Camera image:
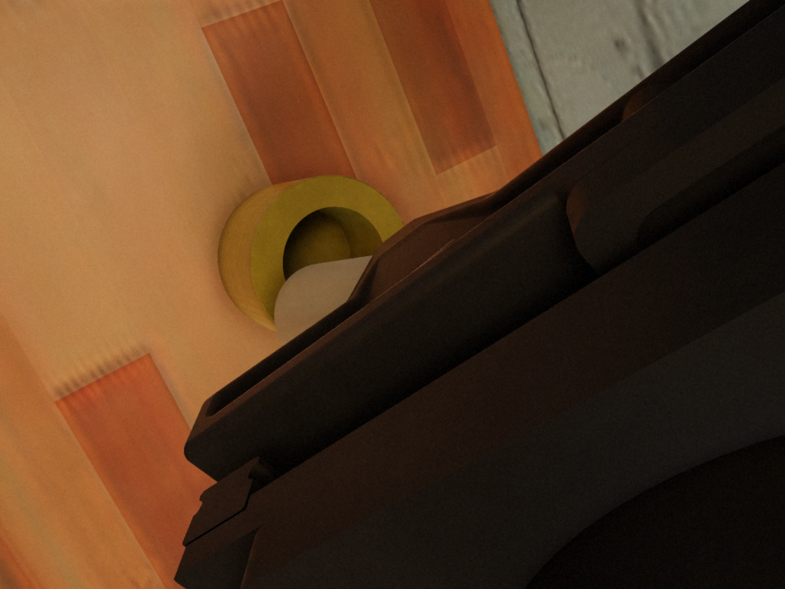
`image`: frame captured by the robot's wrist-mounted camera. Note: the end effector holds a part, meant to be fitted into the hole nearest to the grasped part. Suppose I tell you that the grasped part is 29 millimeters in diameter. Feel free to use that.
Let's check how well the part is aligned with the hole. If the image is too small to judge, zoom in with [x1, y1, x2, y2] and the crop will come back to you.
[150, 60, 540, 450]
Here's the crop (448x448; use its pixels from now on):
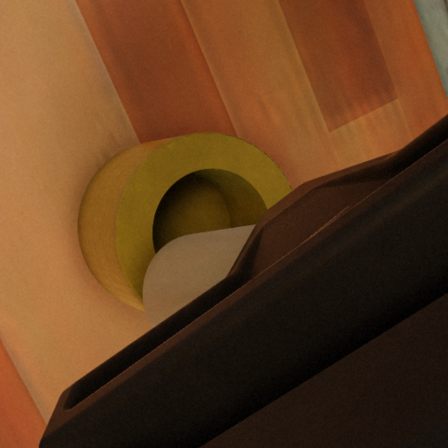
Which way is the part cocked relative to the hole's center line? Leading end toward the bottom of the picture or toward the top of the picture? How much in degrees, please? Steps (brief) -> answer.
Leading end at (197, 292)
10 mm back along its center line: (215, 292)
If it were straight, that would be at (213, 297)
The difference has a component of 5.0 px toward the top of the picture
At about 4.23 px/mm, that's 5.0 / 4.23 = 1.2 mm
Its tail end leans asin(1.2 / 10) = 7° that way, so its leading end points toward the bottom of the picture
Answer: down, 7°
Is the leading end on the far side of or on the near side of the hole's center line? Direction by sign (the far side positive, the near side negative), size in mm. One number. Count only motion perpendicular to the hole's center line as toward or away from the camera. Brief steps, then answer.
Leading end at (197, 292), hole at (213, 232)
Gap along the axis ≈ 4.3 mm
Pushed straight in, it lands at (191, 290)
Its miss has a component of 9.7 px to the near side
Scale that way ≈ 3.7 px/mm
Offset = 9.7 / 3.7 = 2.6 mm
Answer: -2.6
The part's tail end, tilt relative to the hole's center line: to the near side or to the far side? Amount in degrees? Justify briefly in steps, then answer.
If it were straight, the part would be seen about 22° from end-on
It's seen about 25° from end-on
Its tail end leans 25 - 22 = 3° to the far side, so its leading end points to the near side
Answer: far side, 3°
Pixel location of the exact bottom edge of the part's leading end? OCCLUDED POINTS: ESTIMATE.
(188, 351)
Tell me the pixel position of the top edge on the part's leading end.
(206, 235)
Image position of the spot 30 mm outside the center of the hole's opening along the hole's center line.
(264, 238)
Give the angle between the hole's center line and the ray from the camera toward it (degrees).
22°
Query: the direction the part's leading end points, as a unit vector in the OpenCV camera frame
[-0.50, 0.02, 0.86]
